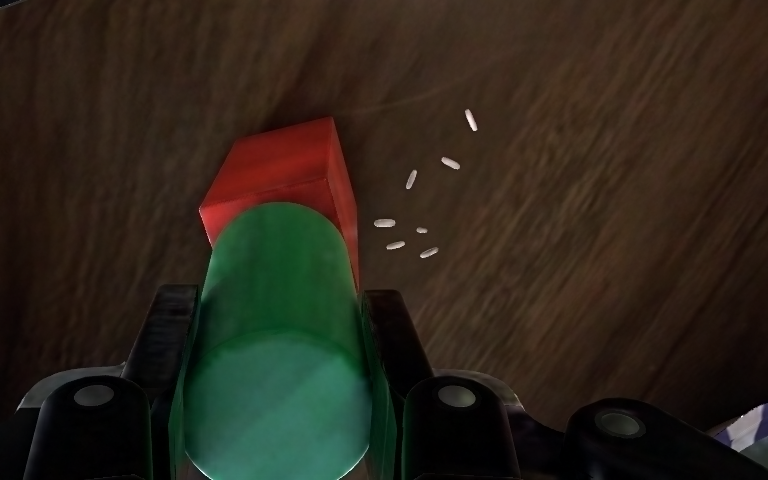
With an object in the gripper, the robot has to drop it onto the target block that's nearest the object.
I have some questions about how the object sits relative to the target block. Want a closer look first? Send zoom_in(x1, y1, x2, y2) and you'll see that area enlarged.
zoom_in(100, 80, 500, 480)
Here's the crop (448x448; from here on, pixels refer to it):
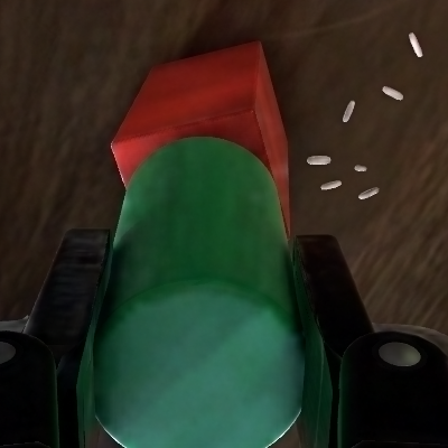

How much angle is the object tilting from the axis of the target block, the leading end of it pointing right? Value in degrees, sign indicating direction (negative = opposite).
-4

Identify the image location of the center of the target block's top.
(202, 193)

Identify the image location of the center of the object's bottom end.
(202, 206)

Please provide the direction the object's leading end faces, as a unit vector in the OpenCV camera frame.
[-0.12, -0.36, 0.93]

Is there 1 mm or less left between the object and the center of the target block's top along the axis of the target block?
no

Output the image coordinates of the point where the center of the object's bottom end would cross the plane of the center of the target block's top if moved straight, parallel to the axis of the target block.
(204, 194)

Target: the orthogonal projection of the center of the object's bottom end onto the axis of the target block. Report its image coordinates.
(200, 205)
